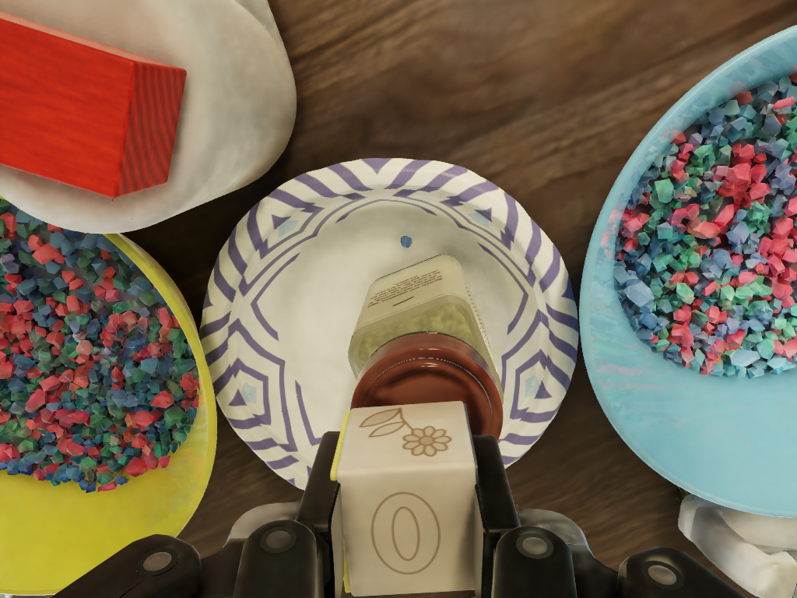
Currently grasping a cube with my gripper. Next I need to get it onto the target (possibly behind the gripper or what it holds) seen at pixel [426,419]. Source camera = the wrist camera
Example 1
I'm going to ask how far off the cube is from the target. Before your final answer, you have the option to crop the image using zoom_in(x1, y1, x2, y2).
zoom_in(260, 228, 630, 598)
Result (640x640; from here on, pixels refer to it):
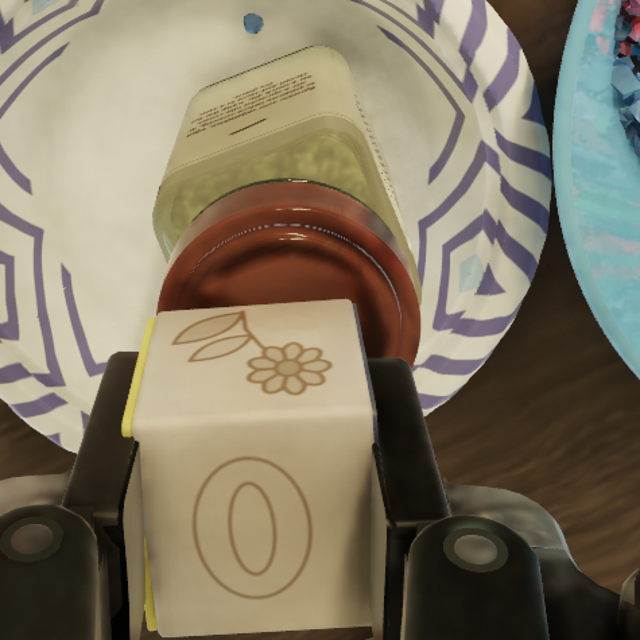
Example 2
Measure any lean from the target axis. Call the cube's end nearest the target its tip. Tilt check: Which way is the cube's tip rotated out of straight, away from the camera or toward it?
The tip is rotated 2° away from the camera.
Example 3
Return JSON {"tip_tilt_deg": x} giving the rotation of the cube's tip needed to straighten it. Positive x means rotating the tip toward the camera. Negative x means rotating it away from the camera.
{"tip_tilt_deg": 2}
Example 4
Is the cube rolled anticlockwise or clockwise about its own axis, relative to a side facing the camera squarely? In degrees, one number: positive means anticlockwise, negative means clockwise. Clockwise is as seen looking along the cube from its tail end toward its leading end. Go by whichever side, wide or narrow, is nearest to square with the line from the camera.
5
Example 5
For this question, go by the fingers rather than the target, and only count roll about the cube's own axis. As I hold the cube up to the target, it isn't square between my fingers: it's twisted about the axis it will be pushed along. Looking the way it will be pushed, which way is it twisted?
Counterclockwise
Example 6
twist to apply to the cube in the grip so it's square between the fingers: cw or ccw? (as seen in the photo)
cw
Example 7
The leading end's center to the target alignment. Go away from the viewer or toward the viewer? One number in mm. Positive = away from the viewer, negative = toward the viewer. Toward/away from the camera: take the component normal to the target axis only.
0.2
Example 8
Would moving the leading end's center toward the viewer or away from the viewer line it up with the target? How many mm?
Away, 0.2 mm
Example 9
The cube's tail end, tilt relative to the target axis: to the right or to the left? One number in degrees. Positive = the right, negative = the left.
1
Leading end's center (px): (259, 397)
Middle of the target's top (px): (287, 330)
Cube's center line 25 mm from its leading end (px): (258, 503)
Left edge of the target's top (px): (154, 328)
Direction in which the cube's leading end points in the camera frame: [0.02, -0.26, 0.97]
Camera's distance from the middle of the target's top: 17.5 cm
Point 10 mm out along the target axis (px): (288, 361)
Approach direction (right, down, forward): [0.04, -0.30, 0.95]
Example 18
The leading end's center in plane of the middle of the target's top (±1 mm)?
No
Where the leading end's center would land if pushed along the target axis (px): (261, 329)
